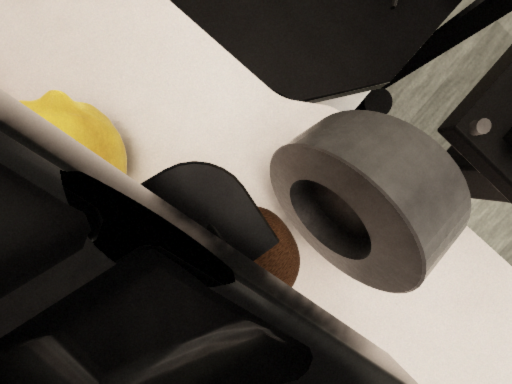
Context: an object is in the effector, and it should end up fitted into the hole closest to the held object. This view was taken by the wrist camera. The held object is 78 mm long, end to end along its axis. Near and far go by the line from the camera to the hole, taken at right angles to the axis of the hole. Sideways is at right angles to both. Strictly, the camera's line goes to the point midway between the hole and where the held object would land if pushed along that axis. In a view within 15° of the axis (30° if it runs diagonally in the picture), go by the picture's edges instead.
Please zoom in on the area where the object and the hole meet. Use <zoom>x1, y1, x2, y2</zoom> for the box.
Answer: <zoom>230, 130, 410, 310</zoom>
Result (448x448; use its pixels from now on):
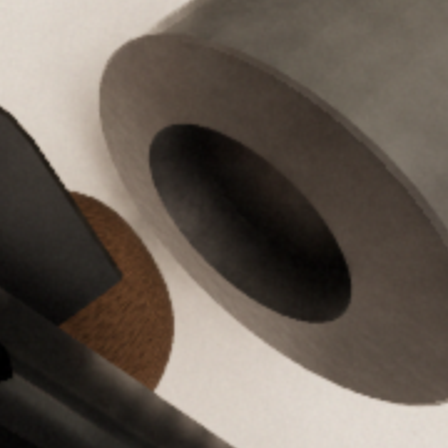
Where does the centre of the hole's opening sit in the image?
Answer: (232, 224)
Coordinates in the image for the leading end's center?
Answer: (143, 250)
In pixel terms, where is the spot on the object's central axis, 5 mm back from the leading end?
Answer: (124, 262)
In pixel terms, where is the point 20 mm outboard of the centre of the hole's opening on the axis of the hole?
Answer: (168, 281)
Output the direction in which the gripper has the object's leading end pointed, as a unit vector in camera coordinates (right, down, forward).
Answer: [0.85, -0.51, 0.15]
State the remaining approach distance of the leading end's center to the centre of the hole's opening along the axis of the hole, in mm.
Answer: 19.0 mm
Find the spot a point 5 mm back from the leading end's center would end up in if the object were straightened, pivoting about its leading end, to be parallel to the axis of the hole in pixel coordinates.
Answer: (126, 264)
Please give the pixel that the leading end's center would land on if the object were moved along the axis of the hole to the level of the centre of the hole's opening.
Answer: (203, 199)
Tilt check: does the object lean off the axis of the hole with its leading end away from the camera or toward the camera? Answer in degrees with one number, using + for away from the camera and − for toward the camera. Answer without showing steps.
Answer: -6
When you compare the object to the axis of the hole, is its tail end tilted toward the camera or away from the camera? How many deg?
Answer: 6° away
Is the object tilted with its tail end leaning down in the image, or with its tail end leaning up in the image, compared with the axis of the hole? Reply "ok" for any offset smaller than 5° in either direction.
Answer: up
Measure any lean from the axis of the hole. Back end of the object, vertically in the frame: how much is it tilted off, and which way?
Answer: 7°, up
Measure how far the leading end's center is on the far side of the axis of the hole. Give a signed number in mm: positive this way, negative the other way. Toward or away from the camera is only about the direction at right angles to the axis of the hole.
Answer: +2.2
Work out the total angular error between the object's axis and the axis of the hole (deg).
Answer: 9
